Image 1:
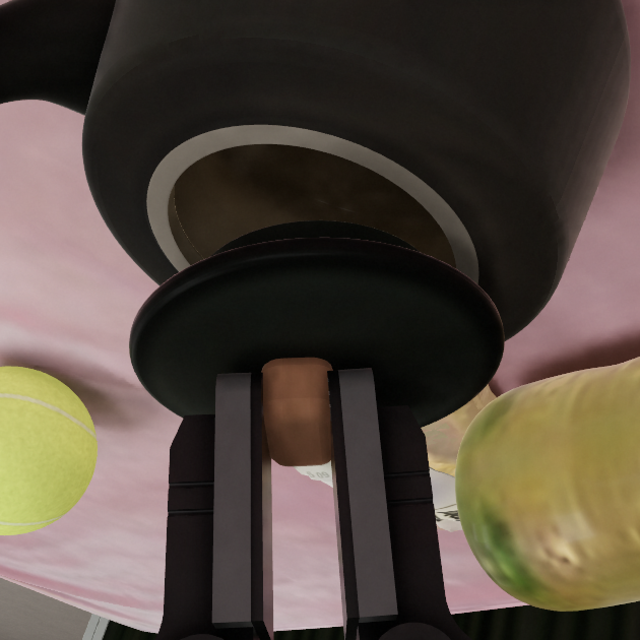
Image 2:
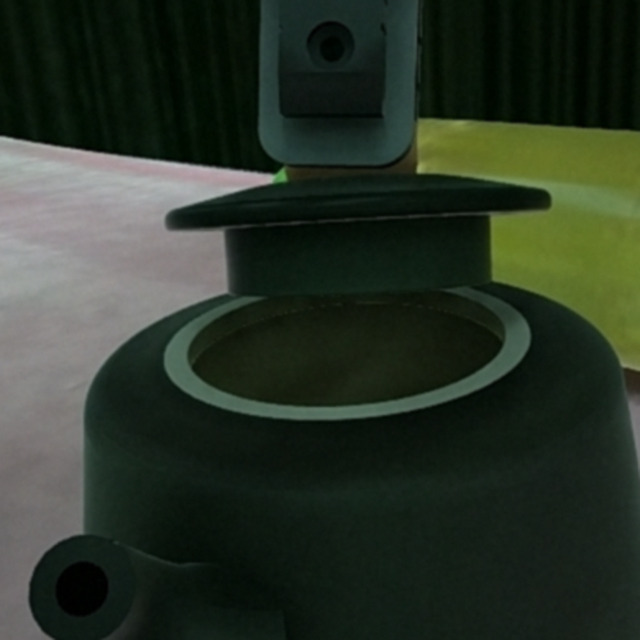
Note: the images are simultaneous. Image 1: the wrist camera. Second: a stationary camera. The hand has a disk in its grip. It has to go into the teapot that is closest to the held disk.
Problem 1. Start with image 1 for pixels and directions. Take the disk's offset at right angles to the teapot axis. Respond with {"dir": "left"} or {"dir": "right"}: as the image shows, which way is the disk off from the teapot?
{"dir": "right"}

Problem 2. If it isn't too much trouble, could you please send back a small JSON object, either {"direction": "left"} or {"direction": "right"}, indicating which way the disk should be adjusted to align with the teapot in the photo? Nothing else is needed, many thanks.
{"direction": "left"}

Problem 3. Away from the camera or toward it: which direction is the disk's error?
Away from the camera.

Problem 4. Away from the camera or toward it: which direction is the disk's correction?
Toward the camera.

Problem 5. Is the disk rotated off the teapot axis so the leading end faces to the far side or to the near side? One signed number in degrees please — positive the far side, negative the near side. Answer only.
3.5

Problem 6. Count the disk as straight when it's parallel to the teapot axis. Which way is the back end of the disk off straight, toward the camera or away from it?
Toward the camera, by 3.5°.

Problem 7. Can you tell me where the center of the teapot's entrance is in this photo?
(309, 255)

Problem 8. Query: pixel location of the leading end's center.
(316, 300)

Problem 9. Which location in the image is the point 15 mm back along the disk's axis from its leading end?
(318, 376)

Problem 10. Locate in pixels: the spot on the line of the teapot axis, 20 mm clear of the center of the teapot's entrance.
(277, 352)

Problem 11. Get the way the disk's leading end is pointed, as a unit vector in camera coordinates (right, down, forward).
[-0.03, -0.87, 0.49]

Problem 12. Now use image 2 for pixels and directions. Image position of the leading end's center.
(358, 286)

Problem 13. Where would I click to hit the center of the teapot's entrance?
(343, 334)

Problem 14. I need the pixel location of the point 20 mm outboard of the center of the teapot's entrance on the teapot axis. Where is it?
(334, 213)

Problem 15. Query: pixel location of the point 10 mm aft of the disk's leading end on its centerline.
(355, 224)

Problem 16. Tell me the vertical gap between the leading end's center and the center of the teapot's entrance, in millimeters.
7.0

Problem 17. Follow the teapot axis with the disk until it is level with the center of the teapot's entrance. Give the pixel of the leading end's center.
(361, 327)

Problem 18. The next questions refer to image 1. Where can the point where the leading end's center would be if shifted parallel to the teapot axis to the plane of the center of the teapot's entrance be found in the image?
(326, 268)
